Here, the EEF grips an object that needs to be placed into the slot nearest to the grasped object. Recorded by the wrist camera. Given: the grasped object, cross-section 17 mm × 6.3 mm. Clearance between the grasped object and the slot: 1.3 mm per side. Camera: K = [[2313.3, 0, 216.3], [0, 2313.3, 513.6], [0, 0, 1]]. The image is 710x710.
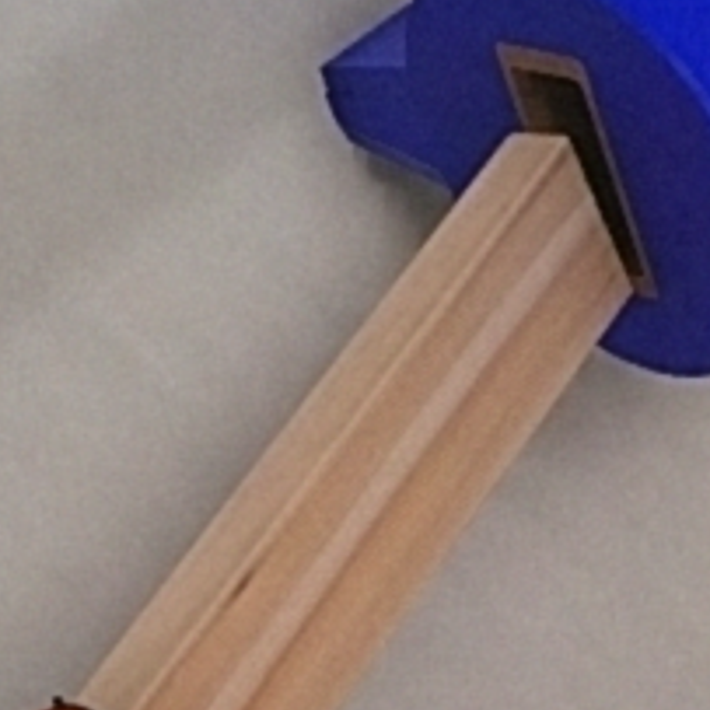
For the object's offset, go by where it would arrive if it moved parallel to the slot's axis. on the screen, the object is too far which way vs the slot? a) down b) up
a
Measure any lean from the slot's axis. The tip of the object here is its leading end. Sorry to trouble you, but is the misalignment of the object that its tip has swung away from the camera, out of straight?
Yes
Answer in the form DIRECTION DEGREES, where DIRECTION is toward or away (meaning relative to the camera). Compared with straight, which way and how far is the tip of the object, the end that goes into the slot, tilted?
away 8
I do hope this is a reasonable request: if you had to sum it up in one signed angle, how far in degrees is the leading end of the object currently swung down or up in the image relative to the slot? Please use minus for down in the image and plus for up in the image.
+13°
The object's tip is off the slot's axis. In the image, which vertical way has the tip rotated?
Up
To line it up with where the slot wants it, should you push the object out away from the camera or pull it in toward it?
Pull in
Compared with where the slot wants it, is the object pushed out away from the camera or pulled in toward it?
Pushed out
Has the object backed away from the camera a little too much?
Yes
